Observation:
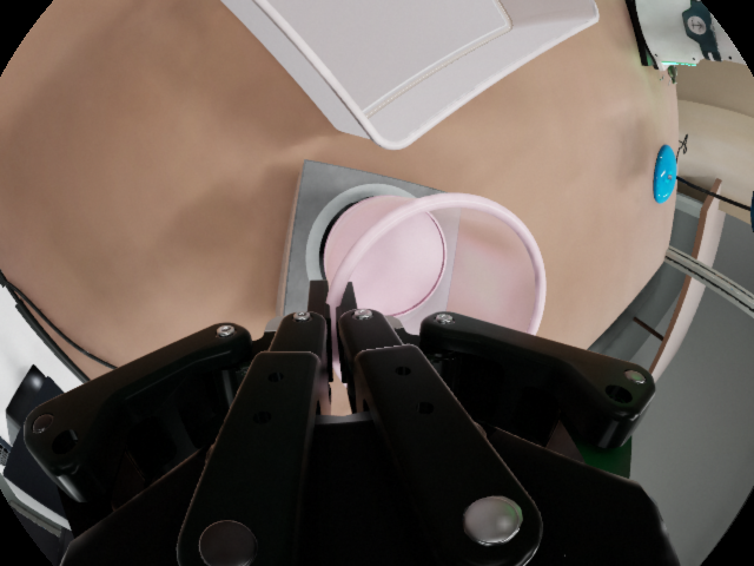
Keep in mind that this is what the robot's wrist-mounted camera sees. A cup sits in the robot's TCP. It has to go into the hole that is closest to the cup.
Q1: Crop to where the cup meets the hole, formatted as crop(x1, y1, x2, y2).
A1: crop(290, 140, 540, 390)
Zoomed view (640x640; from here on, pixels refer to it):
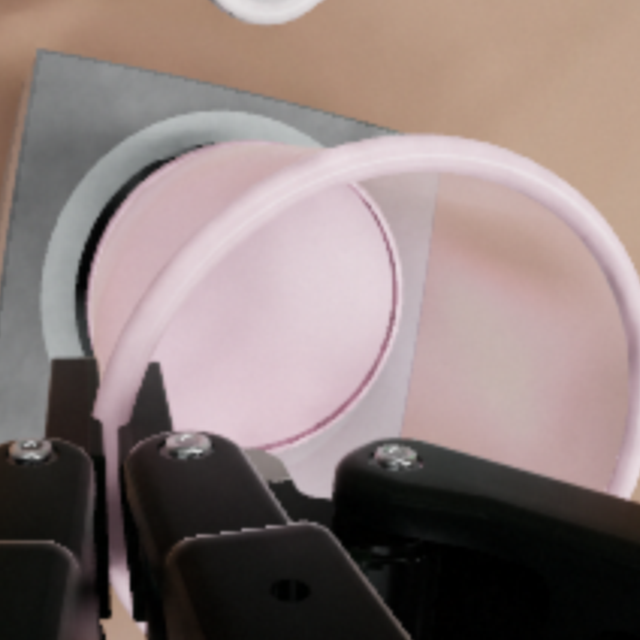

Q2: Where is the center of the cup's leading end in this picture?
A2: (249, 303)

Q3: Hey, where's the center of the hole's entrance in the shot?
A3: (231, 300)

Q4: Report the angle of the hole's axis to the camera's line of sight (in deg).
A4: 21°

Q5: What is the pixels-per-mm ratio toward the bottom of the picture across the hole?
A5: 3.7

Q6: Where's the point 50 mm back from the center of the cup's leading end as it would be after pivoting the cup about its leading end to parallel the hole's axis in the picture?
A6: (344, 320)

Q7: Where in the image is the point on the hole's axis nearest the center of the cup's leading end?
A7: (245, 302)

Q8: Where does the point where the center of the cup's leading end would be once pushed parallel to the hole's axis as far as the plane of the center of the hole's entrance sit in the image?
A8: (234, 300)

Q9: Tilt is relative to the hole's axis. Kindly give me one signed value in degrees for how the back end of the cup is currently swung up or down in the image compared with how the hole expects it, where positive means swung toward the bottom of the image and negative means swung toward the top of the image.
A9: +11°

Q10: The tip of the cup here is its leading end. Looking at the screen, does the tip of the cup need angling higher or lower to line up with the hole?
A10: Lower

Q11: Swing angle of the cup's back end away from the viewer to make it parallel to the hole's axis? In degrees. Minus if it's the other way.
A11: 5

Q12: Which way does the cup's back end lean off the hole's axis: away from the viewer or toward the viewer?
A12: toward

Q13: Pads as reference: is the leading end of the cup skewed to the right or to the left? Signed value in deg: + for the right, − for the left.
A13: -2
